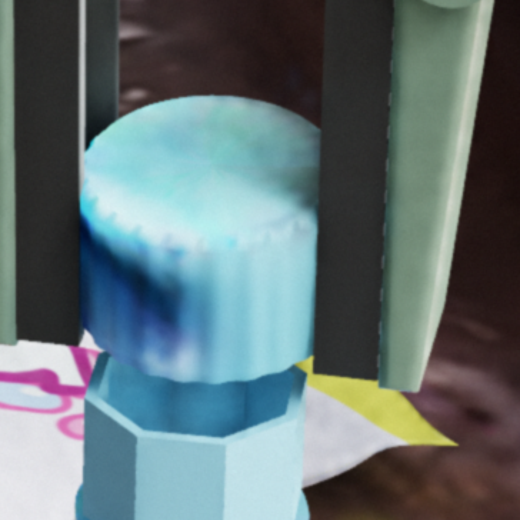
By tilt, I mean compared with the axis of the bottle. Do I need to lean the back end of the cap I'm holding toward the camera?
No.

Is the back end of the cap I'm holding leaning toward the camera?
Yes.

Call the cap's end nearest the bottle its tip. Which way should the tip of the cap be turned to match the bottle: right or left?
Left

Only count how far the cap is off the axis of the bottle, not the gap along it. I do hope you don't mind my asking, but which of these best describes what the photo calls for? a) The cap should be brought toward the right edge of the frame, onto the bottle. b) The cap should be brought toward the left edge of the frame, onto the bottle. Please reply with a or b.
b

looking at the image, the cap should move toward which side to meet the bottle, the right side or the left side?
the left side

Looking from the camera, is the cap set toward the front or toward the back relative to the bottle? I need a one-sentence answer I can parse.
It is set toward the back.
